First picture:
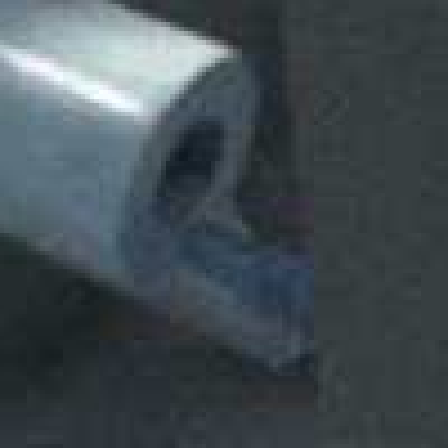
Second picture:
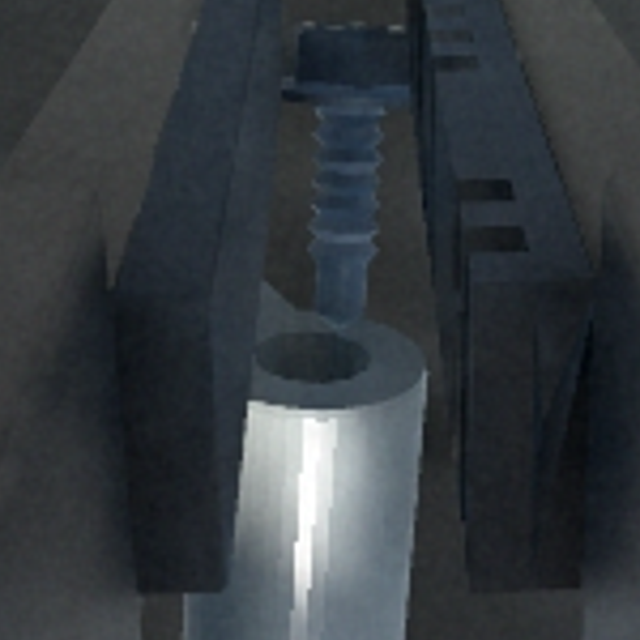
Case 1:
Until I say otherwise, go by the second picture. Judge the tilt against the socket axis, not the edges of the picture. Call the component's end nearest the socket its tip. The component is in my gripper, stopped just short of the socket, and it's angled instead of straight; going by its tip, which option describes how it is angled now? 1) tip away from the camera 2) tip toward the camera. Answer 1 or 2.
2
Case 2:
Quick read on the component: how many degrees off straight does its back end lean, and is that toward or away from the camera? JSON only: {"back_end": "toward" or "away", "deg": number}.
{"back_end": "away", "deg": 9}
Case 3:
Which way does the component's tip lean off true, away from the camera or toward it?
Toward
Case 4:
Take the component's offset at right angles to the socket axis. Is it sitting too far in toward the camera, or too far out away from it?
Too far out away from it
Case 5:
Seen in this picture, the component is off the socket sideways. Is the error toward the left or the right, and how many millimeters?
Toward the right, 1.6 mm
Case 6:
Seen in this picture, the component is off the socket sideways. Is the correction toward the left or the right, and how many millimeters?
Toward the left, 1.6 mm
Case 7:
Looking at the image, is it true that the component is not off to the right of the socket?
No
